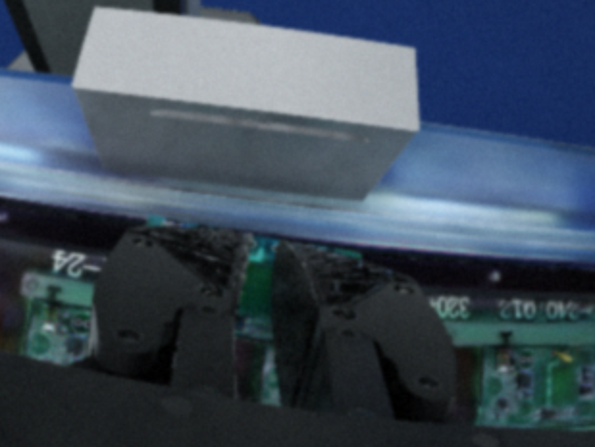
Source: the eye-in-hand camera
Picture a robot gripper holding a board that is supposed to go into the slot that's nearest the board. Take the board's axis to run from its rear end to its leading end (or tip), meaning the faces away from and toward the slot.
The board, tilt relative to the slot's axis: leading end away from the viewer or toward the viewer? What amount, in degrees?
away, 0.9 deg
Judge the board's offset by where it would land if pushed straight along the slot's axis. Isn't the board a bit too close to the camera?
No
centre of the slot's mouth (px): [261, 124]
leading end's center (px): [255, 234]
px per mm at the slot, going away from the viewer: 1.5
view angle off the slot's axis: 62.9 deg
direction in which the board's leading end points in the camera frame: [0.17, -0.88, 0.45]
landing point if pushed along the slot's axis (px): [264, 146]
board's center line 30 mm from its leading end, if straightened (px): [245, 333]
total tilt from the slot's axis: 3.9 deg
